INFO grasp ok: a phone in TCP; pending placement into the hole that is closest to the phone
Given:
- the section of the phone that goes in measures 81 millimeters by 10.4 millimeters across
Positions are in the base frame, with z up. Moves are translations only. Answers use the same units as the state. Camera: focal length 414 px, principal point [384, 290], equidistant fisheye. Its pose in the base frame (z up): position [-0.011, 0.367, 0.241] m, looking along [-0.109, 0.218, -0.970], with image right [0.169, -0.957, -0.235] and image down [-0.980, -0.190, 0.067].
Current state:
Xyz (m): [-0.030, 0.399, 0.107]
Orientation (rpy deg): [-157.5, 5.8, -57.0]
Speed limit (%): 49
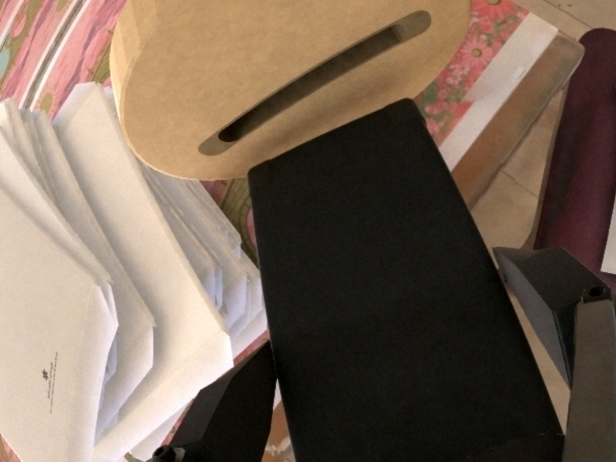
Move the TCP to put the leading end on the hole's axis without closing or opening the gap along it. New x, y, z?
[-0.025, 0.392, 0.137]

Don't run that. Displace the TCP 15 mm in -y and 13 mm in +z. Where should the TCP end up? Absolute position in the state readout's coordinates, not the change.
[-0.030, 0.384, 0.120]

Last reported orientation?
[-157.5, 5.8, -57.0]
